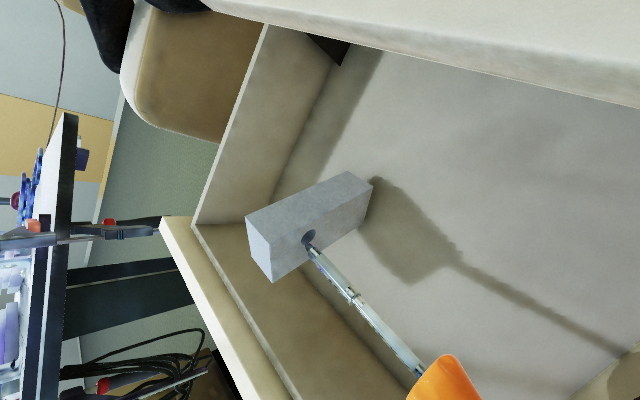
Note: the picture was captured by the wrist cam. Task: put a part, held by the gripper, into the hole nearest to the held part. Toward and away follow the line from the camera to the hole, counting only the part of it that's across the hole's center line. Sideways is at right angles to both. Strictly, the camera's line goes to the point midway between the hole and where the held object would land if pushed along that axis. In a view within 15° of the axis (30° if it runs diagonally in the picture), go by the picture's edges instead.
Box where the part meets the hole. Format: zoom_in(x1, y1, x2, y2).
zoom_in(260, 190, 360, 290)
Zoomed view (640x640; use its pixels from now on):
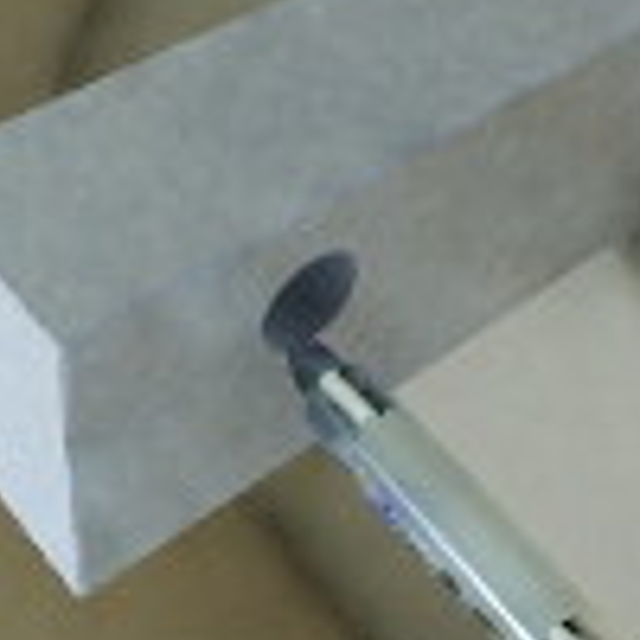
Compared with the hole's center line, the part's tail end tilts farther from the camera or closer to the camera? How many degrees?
closer, 12 degrees
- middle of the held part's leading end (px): (288, 340)
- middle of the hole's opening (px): (310, 302)
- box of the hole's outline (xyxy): [261, 251, 356, 351]
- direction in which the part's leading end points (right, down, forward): [-0.55, -0.43, 0.72]
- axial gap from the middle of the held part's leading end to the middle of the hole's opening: 3 mm
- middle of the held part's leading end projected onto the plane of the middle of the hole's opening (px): (274, 326)
